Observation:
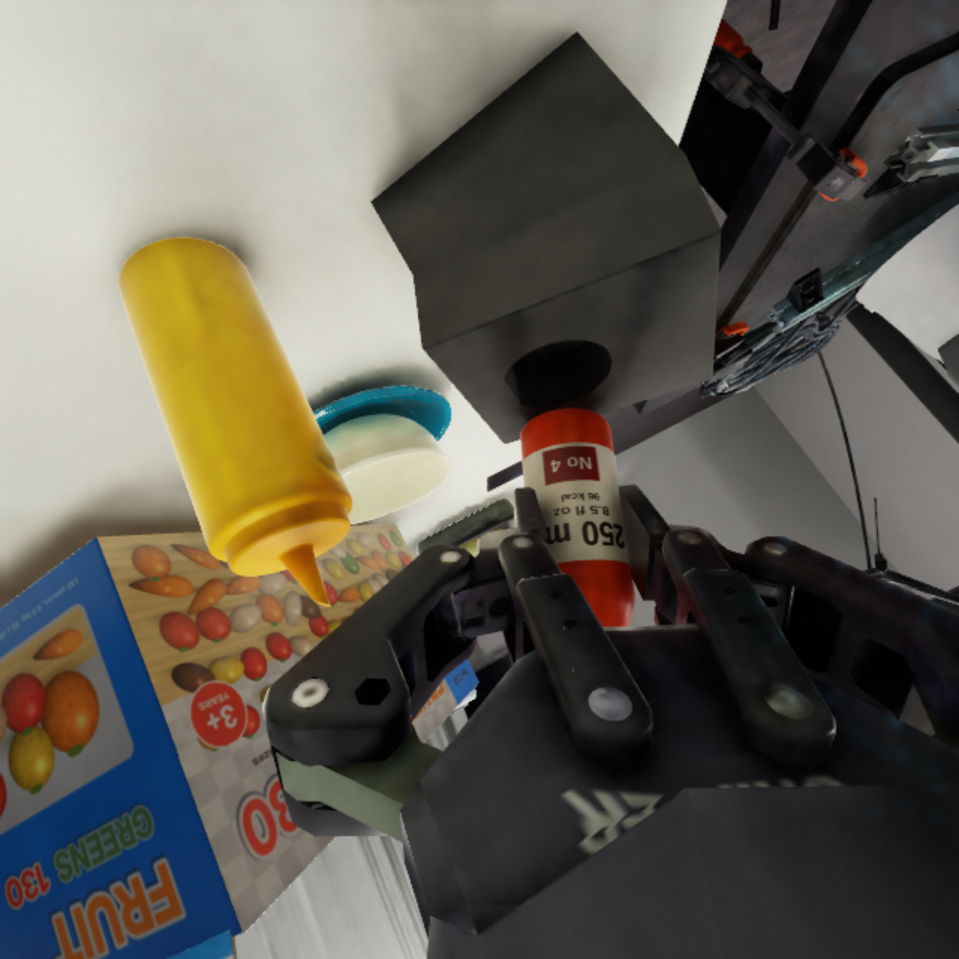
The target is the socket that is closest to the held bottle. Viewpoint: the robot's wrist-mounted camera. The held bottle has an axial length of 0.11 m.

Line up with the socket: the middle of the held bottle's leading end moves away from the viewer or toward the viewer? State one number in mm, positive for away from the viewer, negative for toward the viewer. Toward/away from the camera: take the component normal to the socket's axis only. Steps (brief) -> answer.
Leading end at x=563, y=427, socket at x=556, y=376
Gap along the axis ≈ 6.2 mm
Pushed straight in, it lands at x=559, y=413
Its miss has a component of 35.7 px away from the viewer
Scale that way ≈ 1.49 px/mm
Offset = 35.7 / 1.49 = 24.0 mm
=> -24.0
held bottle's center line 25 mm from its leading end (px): x=570, y=491
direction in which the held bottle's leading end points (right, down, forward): [-0.04, -0.92, 0.40]
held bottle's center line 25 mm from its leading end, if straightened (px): x=578, y=490
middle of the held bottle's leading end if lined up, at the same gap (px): x=560, y=392
